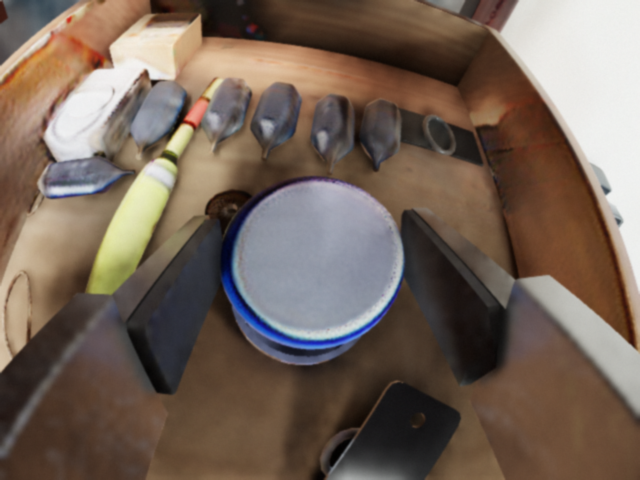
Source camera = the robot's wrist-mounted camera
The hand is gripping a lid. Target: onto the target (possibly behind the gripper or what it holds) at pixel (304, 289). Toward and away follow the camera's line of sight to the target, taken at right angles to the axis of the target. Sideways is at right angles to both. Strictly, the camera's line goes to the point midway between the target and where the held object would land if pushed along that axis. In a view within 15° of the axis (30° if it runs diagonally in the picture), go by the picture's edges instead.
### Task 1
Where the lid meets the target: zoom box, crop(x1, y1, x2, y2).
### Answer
crop(200, 130, 470, 400)
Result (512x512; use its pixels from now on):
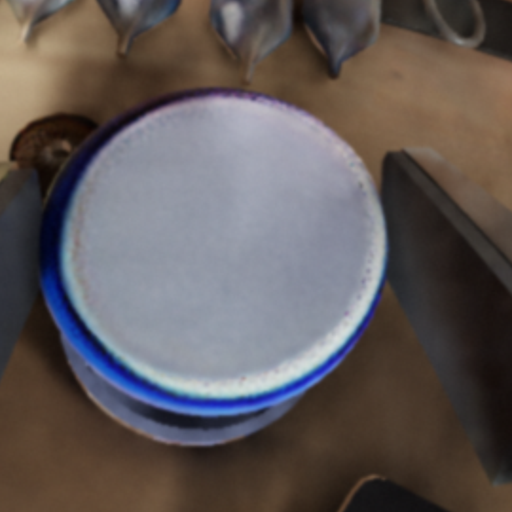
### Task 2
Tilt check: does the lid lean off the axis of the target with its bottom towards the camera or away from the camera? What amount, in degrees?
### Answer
4° away
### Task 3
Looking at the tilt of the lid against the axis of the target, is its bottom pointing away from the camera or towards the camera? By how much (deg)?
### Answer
4° away
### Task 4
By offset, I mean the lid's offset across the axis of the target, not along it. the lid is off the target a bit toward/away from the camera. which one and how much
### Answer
away, 2.4 mm
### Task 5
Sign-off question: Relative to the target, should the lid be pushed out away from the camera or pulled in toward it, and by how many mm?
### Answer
In toward the camera, 2.4 mm
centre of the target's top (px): (197, 302)
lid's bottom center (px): (212, 245)
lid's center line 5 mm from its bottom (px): (212, 229)
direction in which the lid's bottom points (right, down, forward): [-0.01, 0.47, 0.88]
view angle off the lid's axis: 25°
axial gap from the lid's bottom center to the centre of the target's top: 16.3 mm
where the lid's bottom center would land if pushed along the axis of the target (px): (196, 286)
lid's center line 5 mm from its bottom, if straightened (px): (219, 229)
